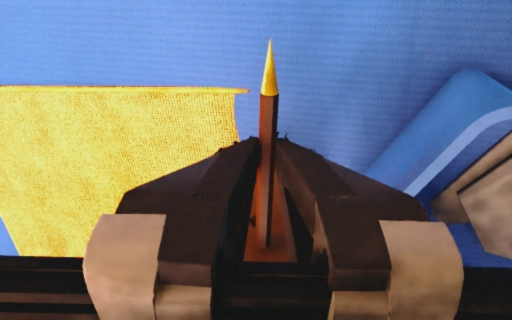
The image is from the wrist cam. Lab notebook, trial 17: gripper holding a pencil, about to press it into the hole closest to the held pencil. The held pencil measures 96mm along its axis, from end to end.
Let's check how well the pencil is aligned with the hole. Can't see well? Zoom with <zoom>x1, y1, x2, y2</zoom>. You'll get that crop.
<zoom>200, 170, 340, 310</zoom>
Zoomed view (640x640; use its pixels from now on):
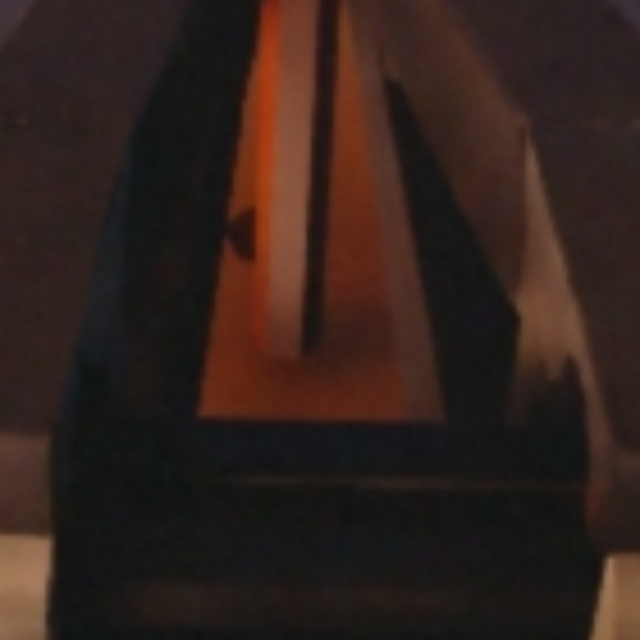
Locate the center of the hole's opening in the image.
[267, 238]
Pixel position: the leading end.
[286, 339]
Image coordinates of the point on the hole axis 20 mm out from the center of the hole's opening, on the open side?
[302, 97]
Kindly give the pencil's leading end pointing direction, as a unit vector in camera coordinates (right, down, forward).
[-0.03, 0.84, 0.54]
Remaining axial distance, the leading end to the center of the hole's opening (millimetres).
2.1 mm
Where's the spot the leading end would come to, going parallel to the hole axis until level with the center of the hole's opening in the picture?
[282, 353]
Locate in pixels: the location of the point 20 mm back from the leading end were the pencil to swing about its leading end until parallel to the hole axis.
[325, 192]
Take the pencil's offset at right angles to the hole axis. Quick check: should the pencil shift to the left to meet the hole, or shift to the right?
It should shift to the left.
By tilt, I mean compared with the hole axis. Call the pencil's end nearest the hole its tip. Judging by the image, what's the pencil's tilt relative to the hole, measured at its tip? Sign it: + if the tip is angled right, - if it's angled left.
9°
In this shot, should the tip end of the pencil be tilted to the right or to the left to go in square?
It should be tilted to the left.
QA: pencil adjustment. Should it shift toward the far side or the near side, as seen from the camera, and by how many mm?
Far side, 16.7 mm
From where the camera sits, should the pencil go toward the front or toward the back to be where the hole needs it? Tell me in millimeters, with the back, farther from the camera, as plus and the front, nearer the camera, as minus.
+16.7 mm
